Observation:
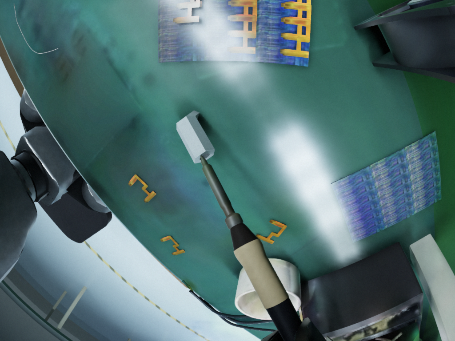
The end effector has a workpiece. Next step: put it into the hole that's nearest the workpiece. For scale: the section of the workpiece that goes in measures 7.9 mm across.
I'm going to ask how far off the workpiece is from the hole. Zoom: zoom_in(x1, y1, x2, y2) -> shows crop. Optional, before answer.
zoom_in(150, 110, 250, 210)
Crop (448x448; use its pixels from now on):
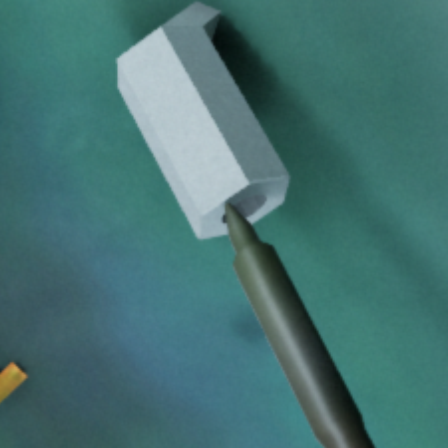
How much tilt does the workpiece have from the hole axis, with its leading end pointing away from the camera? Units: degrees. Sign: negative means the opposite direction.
+10.8
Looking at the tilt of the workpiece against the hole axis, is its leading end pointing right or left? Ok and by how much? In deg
2.3 deg right
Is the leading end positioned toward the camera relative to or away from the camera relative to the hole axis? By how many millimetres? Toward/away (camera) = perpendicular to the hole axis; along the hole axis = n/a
8.6 mm toward
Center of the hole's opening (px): (244, 209)
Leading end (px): (227, 204)
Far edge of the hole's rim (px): (248, 216)
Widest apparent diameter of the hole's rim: 51 px
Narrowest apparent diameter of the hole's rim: 18 px
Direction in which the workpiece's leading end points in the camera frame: [-0.43, -0.79, 0.43]
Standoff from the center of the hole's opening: 0.9 mm
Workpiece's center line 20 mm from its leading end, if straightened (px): (280, 300)
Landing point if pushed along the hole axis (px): (225, 200)
